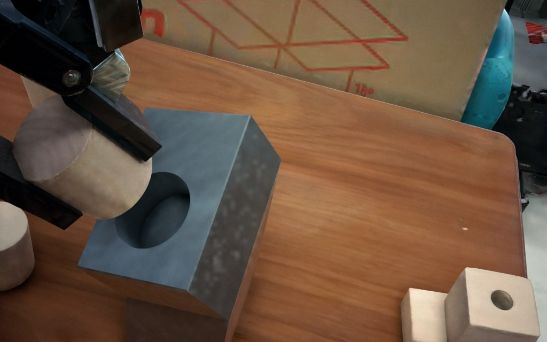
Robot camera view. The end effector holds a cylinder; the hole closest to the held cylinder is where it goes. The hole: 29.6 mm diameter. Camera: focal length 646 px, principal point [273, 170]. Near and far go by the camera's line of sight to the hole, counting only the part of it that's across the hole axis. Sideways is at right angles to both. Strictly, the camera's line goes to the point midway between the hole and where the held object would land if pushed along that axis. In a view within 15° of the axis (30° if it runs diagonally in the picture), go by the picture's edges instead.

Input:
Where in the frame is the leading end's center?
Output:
[114, 177]

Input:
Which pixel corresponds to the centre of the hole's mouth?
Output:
[152, 209]

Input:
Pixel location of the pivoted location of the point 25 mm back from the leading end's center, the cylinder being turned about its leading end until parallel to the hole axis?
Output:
[67, 138]

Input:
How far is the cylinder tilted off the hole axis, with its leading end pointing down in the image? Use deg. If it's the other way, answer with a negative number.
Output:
-5.1

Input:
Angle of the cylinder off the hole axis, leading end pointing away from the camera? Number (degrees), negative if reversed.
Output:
-0.4
